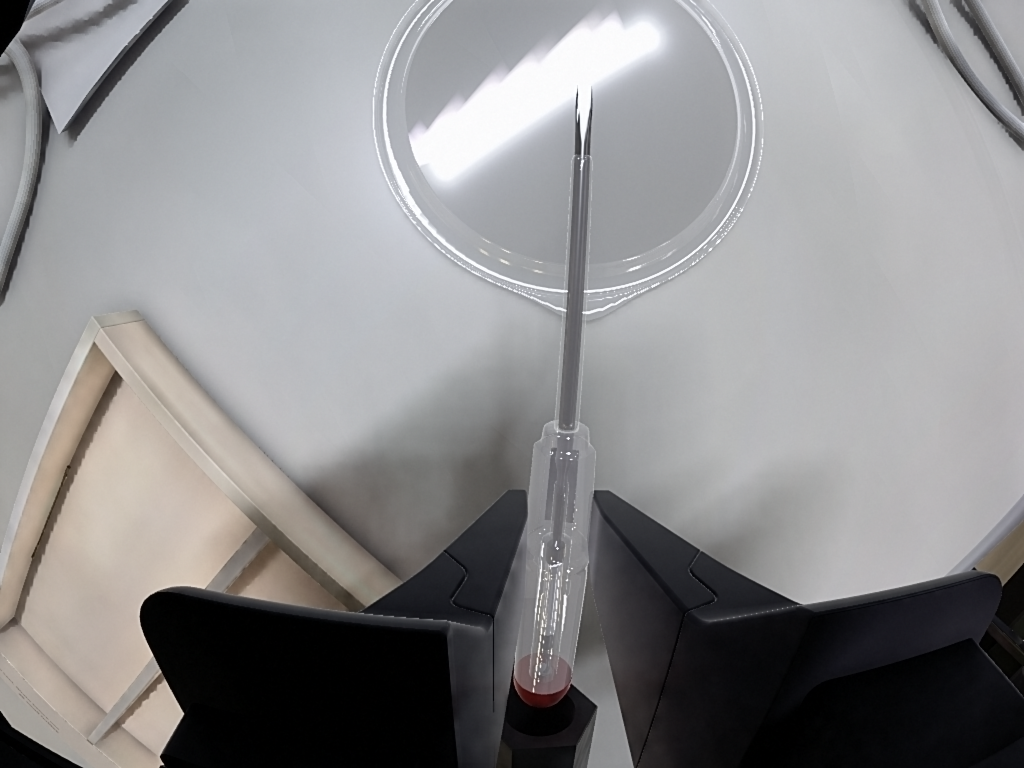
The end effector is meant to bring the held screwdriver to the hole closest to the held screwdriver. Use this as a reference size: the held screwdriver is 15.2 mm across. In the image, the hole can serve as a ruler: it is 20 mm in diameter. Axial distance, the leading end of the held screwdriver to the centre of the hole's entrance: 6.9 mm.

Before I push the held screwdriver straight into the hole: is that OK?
Not yet. Swing the held screwdriver's rear end 5° away from the camera, pivoting on its leading end. Then slide it straight in.

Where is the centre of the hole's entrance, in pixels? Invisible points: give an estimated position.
(539, 709)

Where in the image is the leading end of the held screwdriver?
(540, 692)

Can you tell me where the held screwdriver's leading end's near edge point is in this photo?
(539, 710)

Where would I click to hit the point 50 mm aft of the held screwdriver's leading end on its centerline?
(555, 547)

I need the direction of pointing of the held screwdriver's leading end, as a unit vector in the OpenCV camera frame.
[-0.03, 0.95, 0.30]

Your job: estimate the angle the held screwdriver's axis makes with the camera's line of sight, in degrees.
39°

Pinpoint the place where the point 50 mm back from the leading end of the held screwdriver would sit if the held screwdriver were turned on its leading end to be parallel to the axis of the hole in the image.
(549, 536)

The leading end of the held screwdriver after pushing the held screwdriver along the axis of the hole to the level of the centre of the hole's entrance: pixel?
(539, 708)
